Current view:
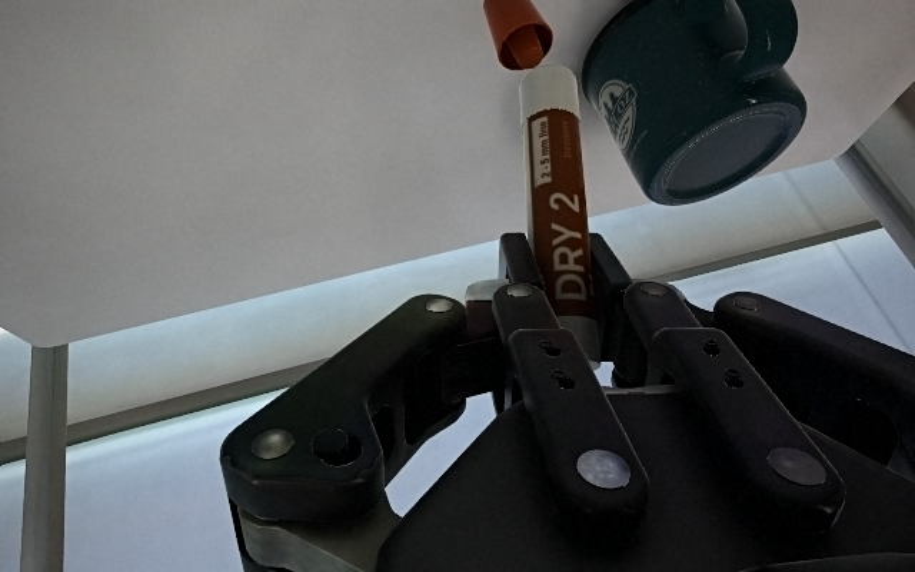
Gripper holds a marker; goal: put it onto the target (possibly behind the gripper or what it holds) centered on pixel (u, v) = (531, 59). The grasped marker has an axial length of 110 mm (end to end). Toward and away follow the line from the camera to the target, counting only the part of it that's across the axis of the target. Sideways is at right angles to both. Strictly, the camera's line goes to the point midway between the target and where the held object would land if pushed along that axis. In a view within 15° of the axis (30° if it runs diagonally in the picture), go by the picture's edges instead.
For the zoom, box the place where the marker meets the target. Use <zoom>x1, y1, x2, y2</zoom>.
<zoom>480, 20, 630, 170</zoom>
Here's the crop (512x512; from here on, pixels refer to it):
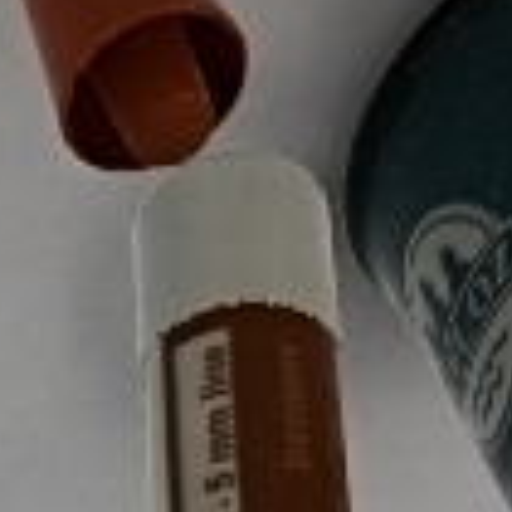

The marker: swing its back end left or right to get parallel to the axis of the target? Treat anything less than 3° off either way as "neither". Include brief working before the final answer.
Leading end at [229, 216]
20 mm back along its center line: [242, 396]
If it were straight, that would be at [309, 378]
The difference has a component of 67.5 px left
At about 11.83 px/mm, that's 67.5 / 11.83 = 5.7 mm
Its back end leans asin(5.7 / 20) = 17° that way, so its leading end points right
Answer: right

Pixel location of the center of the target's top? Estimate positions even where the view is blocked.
[174, 133]

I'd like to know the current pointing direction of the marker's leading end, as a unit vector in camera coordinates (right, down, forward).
[0.00, -0.93, 0.38]

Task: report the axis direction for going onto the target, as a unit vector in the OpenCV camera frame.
[-0.28, -0.86, 0.43]

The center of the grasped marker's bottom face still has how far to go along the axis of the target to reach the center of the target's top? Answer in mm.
10.5 mm

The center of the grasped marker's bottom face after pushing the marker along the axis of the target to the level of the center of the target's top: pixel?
[190, 138]

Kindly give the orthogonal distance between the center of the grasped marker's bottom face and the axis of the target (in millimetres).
2.1
